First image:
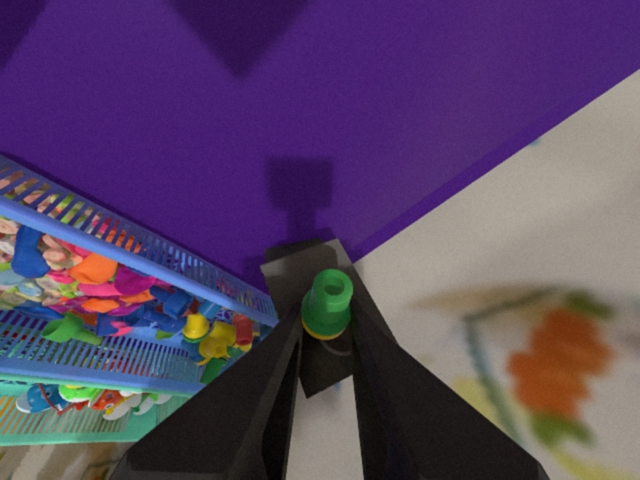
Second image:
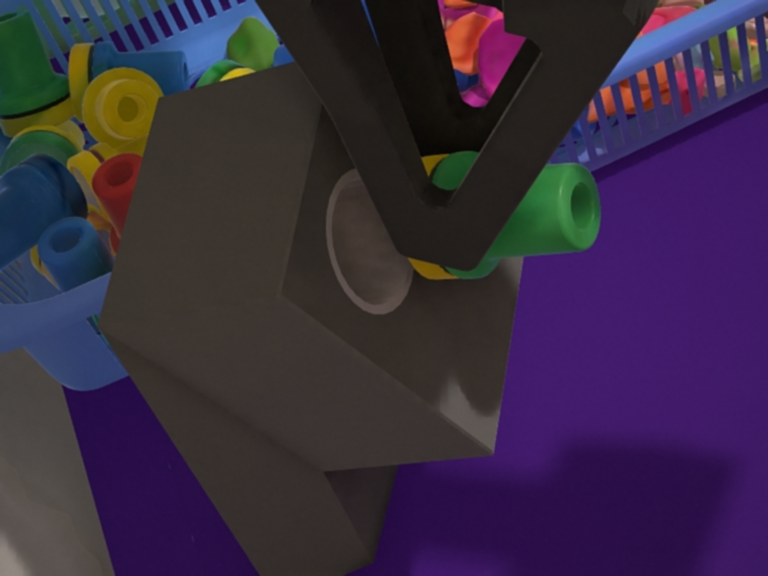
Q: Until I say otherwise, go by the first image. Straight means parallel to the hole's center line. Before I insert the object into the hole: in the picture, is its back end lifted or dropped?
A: Lifted
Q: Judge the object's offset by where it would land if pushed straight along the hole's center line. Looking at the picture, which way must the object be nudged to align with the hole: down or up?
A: Down
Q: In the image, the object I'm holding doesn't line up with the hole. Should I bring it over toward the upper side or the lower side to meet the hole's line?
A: lower
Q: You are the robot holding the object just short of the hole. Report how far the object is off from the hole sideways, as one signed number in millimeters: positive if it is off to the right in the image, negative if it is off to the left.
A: -9.5 mm
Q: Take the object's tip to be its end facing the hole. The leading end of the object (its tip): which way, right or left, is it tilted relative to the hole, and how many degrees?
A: Left, 2°
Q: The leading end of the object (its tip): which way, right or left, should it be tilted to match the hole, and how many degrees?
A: Right, 2°
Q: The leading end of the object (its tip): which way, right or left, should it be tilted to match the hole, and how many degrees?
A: Right, 2°
